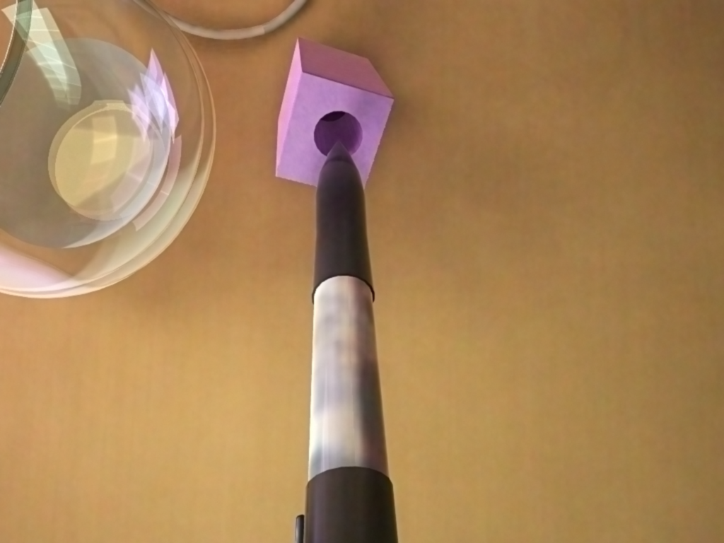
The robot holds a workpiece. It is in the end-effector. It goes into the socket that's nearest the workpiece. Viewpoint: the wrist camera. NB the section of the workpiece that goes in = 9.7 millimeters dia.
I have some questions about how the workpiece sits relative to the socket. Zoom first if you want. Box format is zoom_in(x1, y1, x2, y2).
zoom_in(290, 80, 430, 220)
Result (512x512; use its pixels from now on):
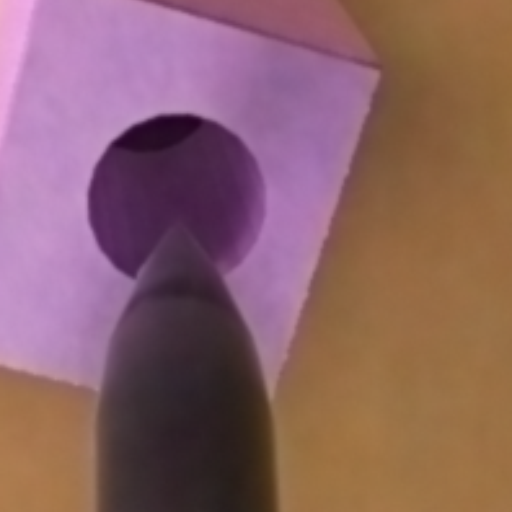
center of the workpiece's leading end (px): (178, 236)
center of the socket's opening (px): (177, 204)
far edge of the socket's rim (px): (198, 287)
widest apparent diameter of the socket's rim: 180 px
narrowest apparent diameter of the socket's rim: 174 px
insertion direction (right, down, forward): [-0.12, -0.51, 0.85]
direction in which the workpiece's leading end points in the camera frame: [-0.05, -0.64, 0.76]
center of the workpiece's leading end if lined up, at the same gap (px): (185, 234)
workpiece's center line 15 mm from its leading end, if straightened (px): (199, 322)
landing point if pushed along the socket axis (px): (170, 206)
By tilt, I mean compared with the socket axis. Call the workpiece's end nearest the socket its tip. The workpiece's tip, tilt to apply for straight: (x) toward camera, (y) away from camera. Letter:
y
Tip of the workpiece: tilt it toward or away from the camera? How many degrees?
Away, 8°
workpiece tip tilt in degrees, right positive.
6
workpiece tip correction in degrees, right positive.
-6
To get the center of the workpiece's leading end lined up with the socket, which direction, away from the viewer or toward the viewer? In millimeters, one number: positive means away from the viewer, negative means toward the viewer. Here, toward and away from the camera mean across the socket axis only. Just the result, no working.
0.0
